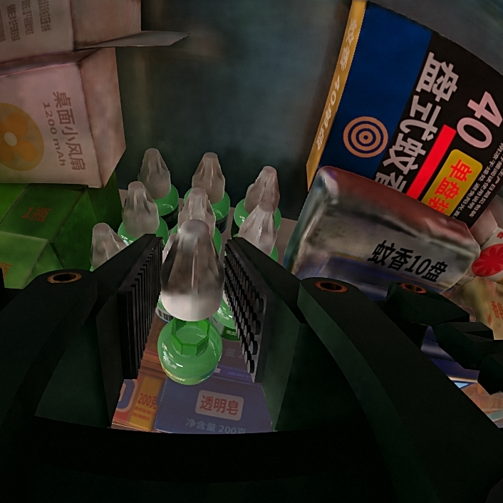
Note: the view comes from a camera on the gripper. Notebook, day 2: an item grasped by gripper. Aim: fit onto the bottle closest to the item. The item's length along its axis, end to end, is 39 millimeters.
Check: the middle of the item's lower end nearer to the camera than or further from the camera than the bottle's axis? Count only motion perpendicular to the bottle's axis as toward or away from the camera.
Further
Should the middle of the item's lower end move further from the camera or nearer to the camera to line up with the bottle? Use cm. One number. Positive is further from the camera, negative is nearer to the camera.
-0.2
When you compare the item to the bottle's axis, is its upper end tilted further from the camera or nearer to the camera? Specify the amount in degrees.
Further, 8.3°
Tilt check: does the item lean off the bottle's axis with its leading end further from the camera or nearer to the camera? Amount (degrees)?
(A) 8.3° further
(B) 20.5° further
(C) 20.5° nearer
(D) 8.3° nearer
D
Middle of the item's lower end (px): (191, 295)
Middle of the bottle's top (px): (190, 328)
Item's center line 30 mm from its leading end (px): (194, 245)
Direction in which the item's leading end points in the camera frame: [-0.03, 0.66, 0.75]
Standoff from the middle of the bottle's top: 3.3 cm
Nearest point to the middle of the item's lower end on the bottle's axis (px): (192, 300)
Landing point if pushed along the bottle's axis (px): (190, 324)
